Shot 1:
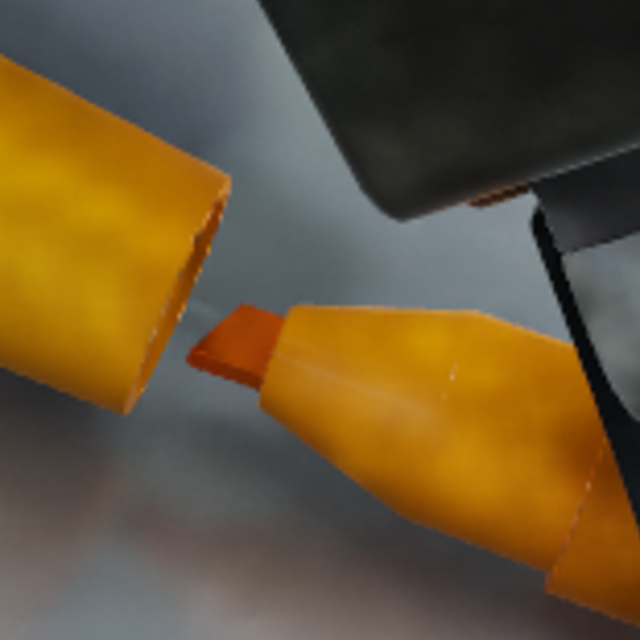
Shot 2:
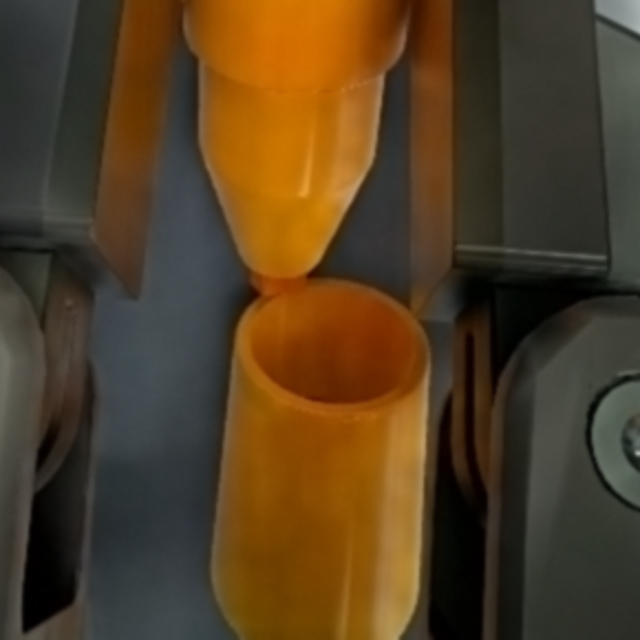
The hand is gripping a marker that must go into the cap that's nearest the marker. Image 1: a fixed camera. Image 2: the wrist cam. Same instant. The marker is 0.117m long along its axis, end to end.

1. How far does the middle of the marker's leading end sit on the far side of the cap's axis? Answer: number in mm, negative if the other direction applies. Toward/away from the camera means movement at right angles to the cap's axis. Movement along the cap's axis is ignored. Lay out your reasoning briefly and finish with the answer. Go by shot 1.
Shot 1: leading end at [196, 335], cap at [179, 297]
Shot 2: leading end at [282, 293], cap at [332, 340]
Let g be the gap along the axis, d the offset away from shot 1's camera, and s the offset downward in shot 1
s ≈ 1.7 mm
In shot 1 it looks 1.9 mm out along the axis: 1.0 g + 0.07 d = 1.9
In shot 2 it looks -4.5 mm across the axis (right is positive): -0.96 d + 0.29 s = -4.5
Solving: g = 1.5 mm, d = 5.2 mm
So: 5.2
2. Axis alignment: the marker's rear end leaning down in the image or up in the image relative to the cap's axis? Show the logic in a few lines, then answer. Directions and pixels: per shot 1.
Leading end at [196, 335]
20 mm back along its center line: [495, 443]
If it were straight, that would be at [485, 467]
The difference has a component of 26.4 px up in the image
At about 15.72 px/mm, that's 26.4 / 15.72 = 1.7 mm
Its rear end leans asin(1.7 / 20) = 5° that way, so its leading end points down in the image
So: Up
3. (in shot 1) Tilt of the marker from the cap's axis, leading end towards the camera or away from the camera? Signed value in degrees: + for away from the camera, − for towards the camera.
2
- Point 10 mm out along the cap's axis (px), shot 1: [329, 366]
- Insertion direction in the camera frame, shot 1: [-0.90, -0.41, -0.12]
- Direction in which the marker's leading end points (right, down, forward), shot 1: [-0.94, -0.33, -0.08]
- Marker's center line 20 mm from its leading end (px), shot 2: [295, 95]
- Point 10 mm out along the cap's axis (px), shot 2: [340, 237]
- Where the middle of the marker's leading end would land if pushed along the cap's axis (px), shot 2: [281, 308]
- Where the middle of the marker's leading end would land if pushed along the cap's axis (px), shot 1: [173, 324]
